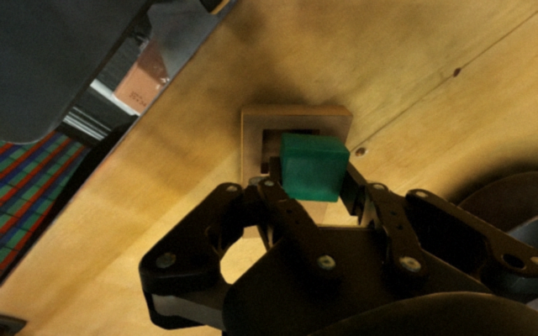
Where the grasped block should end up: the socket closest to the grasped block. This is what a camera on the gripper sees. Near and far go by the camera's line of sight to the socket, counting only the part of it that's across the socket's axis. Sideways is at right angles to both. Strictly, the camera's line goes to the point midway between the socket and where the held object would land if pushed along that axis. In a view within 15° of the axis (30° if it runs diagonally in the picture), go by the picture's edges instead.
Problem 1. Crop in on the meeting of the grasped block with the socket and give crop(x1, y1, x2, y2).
crop(230, 80, 390, 240)
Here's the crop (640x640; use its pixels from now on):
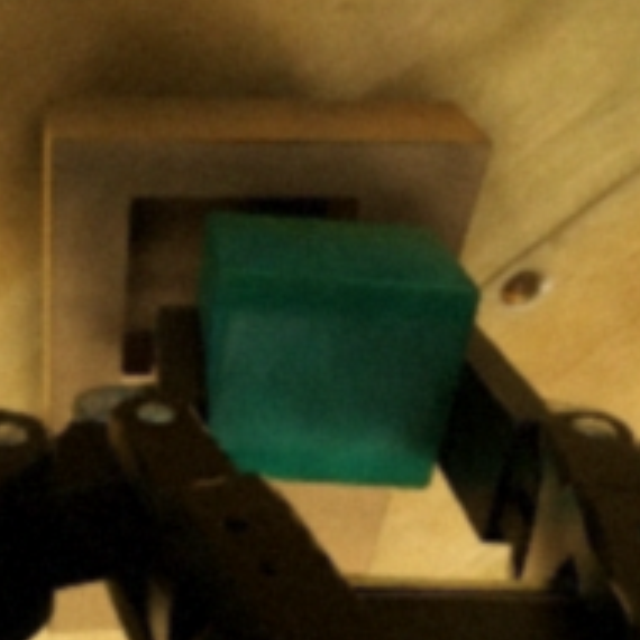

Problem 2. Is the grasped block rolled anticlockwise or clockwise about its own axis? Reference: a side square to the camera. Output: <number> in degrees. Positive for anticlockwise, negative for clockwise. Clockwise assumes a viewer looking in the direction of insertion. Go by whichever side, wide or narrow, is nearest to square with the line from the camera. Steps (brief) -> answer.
Across its leading end, its midline runs from (194, 307) to (413, 322)
Square to the camera, that would run from (201, 352) to (411, 275)
So it's rolled about 27° clockwise
Final answer: -27

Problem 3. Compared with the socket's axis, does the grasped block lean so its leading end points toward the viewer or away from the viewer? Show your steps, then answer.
If it were straight, the grasped block would be seen about 38° from end-on
It's seen about 28° from end-on
Its back end leans 38 - 28 = 10° toward the viewer, so its leading end points away from the viewer
Final answer: Away

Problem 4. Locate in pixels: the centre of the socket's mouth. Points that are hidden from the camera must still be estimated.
(235, 291)

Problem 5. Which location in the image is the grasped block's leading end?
(304, 314)

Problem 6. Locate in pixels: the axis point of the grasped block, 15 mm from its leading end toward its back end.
(319, 354)

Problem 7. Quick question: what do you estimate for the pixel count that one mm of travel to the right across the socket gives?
5.4

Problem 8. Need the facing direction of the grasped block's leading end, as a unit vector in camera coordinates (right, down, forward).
[-0.03, -0.47, 0.88]

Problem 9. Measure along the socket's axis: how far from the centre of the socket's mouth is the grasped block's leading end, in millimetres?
10.8 mm

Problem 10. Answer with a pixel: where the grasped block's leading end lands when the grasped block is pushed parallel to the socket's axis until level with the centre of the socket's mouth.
(289, 282)
